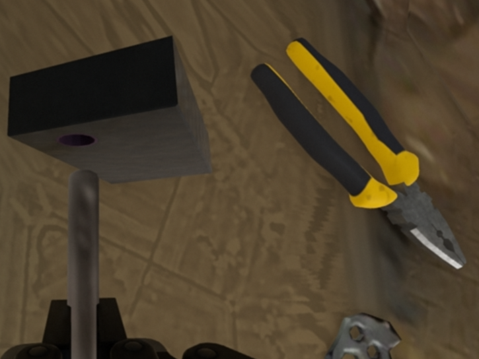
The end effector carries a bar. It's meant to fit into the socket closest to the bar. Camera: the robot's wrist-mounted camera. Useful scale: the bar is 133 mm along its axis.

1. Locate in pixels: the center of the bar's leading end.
(83, 169)

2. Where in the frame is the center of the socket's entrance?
(76, 140)

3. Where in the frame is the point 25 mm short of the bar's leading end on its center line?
(83, 233)

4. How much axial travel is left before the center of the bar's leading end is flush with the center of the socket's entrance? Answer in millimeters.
11.1 mm

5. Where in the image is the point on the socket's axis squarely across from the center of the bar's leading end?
(77, 167)

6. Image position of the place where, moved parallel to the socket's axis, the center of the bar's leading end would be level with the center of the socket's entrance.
(83, 142)

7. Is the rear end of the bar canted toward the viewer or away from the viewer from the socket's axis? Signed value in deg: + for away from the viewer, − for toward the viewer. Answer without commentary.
+7.0

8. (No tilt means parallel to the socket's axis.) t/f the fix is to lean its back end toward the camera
true

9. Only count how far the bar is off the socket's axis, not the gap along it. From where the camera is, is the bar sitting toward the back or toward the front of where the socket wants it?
back

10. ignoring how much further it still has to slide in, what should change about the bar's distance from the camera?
make it closer
